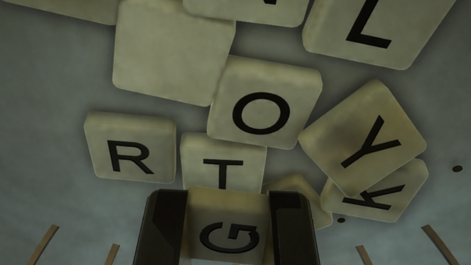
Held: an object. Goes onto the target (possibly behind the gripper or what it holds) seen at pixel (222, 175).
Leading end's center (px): [229, 218]
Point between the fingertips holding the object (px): [228, 222]
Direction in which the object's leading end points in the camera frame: [0.04, -0.67, 0.74]
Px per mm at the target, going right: 4.4
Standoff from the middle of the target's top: 12.6 mm
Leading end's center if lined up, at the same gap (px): [219, 224]
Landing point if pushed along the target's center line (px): [230, 169]
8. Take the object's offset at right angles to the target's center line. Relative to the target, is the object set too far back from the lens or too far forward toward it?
Too far forward toward the lens, 2.3 mm.
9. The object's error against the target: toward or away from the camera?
Toward
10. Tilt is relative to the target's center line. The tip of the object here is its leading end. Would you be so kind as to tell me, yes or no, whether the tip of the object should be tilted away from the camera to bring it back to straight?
No
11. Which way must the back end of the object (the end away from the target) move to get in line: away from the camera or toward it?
Away from the camera
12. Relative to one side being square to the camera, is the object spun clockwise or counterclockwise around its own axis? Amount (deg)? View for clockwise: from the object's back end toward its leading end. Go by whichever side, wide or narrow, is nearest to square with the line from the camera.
Clockwise, 8°
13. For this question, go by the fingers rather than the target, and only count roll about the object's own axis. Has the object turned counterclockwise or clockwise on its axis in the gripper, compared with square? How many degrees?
Clockwise, 7°
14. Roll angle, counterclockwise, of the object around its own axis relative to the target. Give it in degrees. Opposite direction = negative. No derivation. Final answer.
-7
